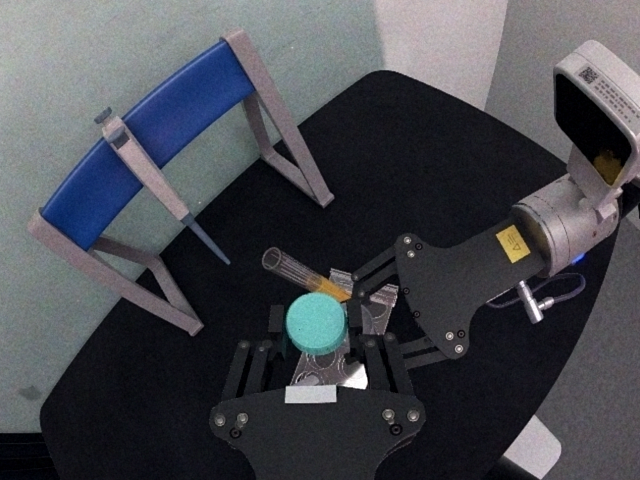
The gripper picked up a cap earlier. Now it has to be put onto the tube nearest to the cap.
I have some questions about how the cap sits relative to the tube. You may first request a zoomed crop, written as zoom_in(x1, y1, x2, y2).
zoom_in(240, 230, 400, 390)
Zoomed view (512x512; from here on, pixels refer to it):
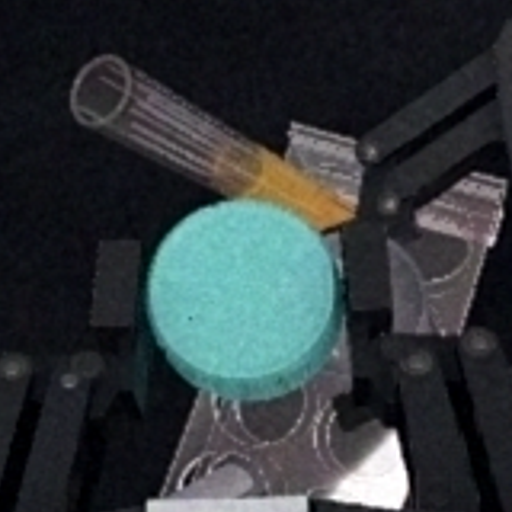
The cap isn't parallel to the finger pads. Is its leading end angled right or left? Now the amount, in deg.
Right, 1°
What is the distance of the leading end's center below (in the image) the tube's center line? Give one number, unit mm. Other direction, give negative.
0.9
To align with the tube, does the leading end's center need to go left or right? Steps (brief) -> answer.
Leading end at [248, 308], tube at [351, 304]
Gap along the axis ≈ 6.0 mm
Pushed straight on, it lands at [255, 312]
Its miss has a component of 96.2 px left
Scale that way ≈ 5.38 px/mm
Offset = 96.2 / 5.38 = 17.9 mm
So: Right
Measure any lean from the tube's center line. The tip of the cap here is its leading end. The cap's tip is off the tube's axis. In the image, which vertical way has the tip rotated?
Down
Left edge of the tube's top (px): [275, 307]
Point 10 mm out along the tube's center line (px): [345, 296]
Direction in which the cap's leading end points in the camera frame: [0.08, 0.52, 0.85]
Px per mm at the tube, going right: 5.4
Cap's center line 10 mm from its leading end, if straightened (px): [237, 300]
